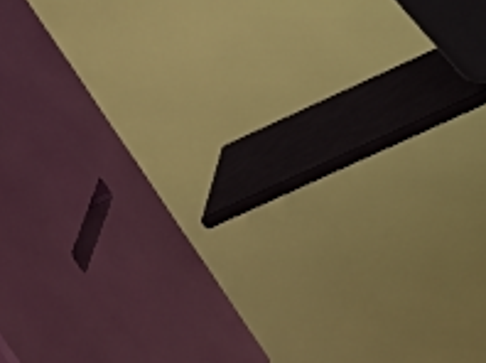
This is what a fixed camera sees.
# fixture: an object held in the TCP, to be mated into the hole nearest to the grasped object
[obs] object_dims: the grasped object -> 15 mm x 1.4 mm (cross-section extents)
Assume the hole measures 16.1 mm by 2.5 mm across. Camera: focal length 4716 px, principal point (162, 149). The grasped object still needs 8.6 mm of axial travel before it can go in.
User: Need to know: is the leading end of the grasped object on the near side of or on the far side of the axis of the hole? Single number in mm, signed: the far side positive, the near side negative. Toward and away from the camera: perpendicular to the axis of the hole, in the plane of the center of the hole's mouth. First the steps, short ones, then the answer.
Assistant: Leading end at (213, 188), hole at (92, 224)
Gap along the axis ≈ 8.6 mm
Pushed straight in, it lands at (140, 223)
Its miss has a component of 43.0 px to the far side
Scale that way ≈ 3.94 px/mm
Offset = 43.0 / 3.94 = 10.9 mm
So: 10.9

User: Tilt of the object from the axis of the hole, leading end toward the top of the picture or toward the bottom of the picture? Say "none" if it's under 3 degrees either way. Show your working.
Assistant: Leading end at (213, 188)
20 mm back along its center line: (390, 107)
If it were straight, that would be at (388, 102)
The difference has a component of 5.2 px toward the bottom of the picture
At about 10.43 px/mm, that's 5.2 / 10.43 = 0.5 mm
Its tail end leans asin(0.5 / 20) = 1° that way, so its leading end points toward the top of the picture
So: none

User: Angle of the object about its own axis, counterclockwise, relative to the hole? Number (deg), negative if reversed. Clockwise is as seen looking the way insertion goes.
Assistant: 2
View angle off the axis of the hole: 67 degrees
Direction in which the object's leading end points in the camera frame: [-0.85, 0.39, 0.36]
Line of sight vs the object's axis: 69 degrees
